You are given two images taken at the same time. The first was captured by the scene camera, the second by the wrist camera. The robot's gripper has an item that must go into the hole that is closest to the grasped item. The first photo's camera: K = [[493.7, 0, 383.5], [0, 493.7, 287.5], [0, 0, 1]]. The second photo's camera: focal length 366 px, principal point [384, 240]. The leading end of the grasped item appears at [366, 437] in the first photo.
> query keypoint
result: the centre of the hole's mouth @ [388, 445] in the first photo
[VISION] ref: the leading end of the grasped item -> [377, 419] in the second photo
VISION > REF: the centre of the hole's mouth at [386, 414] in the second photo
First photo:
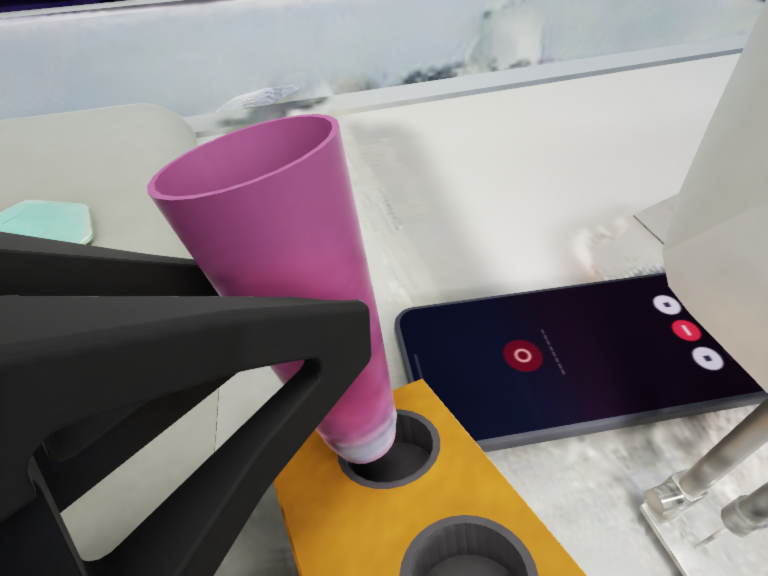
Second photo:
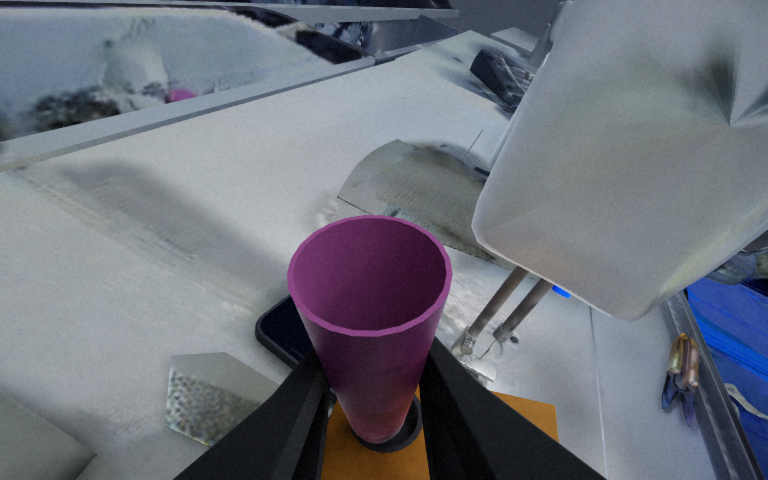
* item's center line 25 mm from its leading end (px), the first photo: [339, 375]
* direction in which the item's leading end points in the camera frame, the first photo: [0.24, 0.79, 0.56]
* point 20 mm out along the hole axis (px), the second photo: [384, 383]
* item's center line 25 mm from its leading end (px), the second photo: [376, 389]
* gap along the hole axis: 4.5 mm
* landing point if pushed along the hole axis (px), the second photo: [377, 425]
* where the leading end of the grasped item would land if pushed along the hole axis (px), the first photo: [368, 448]
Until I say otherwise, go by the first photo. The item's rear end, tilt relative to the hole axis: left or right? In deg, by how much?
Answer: 7° left
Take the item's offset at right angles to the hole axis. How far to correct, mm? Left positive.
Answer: -5.7 mm
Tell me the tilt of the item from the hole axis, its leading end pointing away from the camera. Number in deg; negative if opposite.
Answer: 6
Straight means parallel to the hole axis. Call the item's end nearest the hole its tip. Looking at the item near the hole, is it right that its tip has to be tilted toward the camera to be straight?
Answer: Yes
